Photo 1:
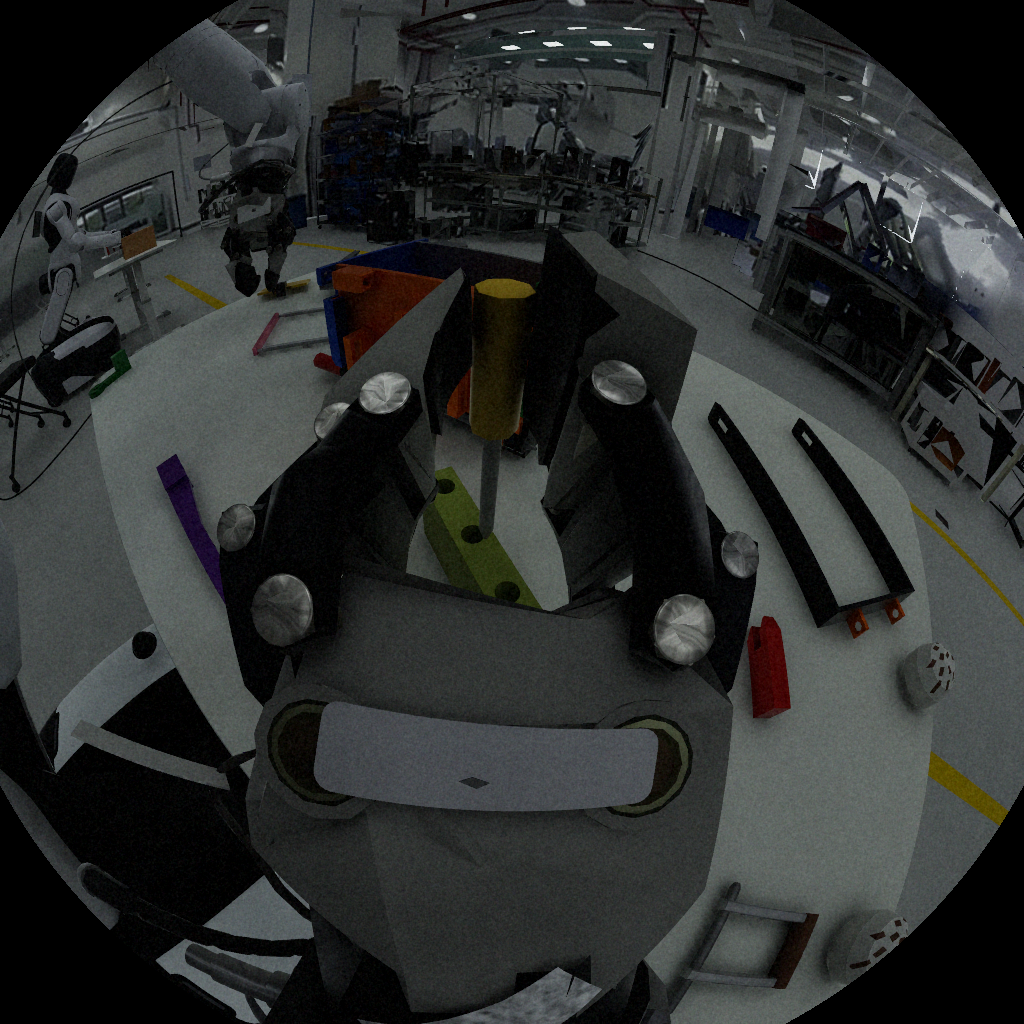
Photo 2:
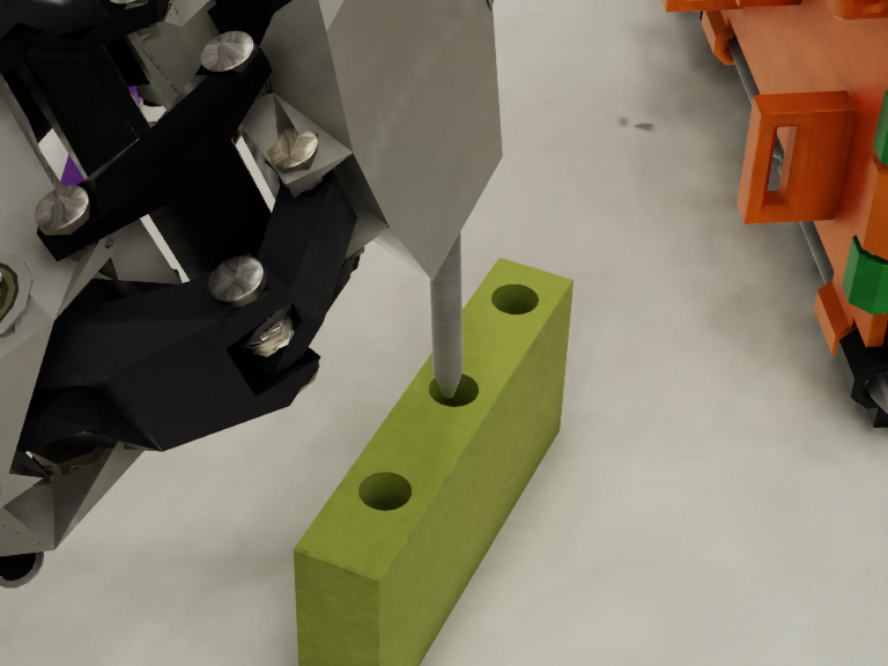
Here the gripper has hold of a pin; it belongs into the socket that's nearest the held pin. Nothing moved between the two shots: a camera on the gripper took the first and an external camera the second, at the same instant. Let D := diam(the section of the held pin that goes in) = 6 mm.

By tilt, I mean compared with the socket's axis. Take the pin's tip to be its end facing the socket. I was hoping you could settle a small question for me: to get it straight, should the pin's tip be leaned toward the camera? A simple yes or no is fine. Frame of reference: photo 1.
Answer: Yes
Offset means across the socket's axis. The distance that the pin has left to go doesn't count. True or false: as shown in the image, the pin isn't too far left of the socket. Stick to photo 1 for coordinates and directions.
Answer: True
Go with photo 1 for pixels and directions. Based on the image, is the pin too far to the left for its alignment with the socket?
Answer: No
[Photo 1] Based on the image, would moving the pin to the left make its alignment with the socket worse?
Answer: No
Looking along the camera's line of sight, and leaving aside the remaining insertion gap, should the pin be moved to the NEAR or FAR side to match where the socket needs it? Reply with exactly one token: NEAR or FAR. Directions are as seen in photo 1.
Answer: FAR
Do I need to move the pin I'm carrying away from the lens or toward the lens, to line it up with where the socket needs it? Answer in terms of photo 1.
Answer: I need to move it away from the lens.
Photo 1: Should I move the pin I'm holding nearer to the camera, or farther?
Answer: I should move it farther.
